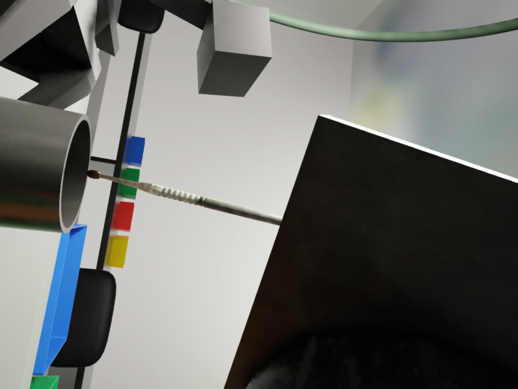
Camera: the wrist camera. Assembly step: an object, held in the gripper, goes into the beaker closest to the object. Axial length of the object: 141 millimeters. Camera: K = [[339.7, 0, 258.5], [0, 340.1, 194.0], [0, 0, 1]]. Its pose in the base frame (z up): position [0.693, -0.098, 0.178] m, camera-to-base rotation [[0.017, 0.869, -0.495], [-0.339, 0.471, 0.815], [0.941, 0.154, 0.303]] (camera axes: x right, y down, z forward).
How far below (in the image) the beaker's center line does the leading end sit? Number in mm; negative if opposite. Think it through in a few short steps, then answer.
Leading end at (87, 172), beaker at (77, 174)
Gap along the axis ≈ 4.0 mm
Pushed straight in, it lands at (75, 171)
Its miss has a component of 2.7 px up in the image
Scale that way ≈ 2.63 px/mm
Offset = 2.7 / 2.63 = 1.0 mm
=> -1.0
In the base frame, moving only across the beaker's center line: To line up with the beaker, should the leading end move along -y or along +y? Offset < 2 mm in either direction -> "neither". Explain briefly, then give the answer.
Move down in the image ≈ 1.0 mm, along [0.87, 0.50, 0.00]
Move farther from the camera ≈ 4.0 mm, along [-0.50, 0.87, 0.00]
y: 1.0 × 0.5 + 4.0 × 0.87 = 4.0 mm
=> +y
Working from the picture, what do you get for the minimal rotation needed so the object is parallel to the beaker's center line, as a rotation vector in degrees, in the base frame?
[-6, -10, 0]
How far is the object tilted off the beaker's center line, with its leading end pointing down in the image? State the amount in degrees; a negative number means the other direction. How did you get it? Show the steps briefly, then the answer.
Leading end at (87, 172)
50 mm back along its center line: (215, 205)
If it were straight, that would be at (216, 193)
The difference has a component of 11.4 px down in the image
At about 2.44 px/mm, that's 11.4 / 2.44 = 4.7 mm
Its tail end leans asin(4.7 / 50) = 5° that way, so its leading end points up in the image
=> -5
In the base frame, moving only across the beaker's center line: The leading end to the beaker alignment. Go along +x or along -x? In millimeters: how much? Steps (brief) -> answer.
Move down in the image ≈ 1.0 mm, along [0.87, 0.50, 0.00]
Move farther from the camera ≈ 4.0 mm, along [-0.50, 0.87, 0.00]
x: 1.0 × 0.87 + 4.0 × -0.5 = -1.1 mm
=> -x, 1.1 mm
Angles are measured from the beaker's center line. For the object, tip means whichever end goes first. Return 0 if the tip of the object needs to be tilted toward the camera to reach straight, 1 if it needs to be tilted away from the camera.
0
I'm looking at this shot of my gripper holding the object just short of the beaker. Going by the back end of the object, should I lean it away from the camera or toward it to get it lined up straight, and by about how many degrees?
Away from the camera, 10°
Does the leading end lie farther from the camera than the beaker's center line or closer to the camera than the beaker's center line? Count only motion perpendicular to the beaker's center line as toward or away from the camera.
closer
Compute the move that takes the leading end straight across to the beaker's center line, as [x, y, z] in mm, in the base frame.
[-1.1, 4.0, 0.0]
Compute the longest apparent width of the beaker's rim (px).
109 px
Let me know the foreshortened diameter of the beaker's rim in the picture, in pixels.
23 px
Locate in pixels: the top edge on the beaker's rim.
(86, 120)
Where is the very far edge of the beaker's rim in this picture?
(87, 175)
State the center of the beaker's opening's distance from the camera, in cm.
14.9 cm
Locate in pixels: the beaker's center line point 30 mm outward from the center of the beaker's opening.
(157, 186)
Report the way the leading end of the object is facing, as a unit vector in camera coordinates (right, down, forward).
[-0.96, -0.25, -0.12]
